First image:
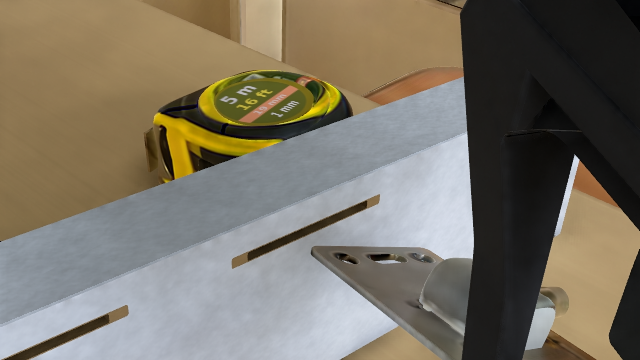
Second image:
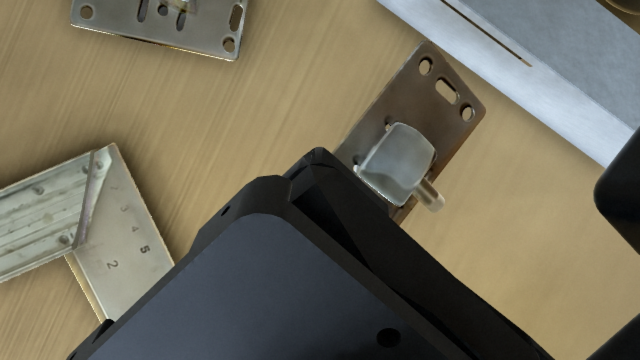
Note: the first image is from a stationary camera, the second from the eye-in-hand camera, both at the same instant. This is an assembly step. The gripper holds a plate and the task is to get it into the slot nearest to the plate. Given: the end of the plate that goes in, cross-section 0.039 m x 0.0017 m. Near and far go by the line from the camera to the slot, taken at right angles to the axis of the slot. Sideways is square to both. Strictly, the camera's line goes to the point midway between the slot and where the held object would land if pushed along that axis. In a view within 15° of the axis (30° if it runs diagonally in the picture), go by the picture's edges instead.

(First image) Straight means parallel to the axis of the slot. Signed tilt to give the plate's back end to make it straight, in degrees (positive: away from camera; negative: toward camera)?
+8°

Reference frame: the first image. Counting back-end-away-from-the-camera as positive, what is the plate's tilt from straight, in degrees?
-8 degrees

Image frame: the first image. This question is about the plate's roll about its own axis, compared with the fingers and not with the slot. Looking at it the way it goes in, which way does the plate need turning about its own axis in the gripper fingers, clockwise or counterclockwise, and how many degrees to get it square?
12° counterclockwise

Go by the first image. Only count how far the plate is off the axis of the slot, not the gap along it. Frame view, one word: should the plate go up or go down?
down

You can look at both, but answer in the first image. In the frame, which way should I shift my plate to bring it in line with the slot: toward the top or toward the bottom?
bottom

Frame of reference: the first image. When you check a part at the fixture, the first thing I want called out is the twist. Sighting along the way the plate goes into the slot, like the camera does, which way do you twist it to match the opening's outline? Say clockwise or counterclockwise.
counterclockwise

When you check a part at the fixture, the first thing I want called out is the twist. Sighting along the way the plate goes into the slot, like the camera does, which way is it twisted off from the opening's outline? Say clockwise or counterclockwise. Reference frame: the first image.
clockwise

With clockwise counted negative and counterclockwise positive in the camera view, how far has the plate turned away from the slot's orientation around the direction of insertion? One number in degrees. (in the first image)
-21°
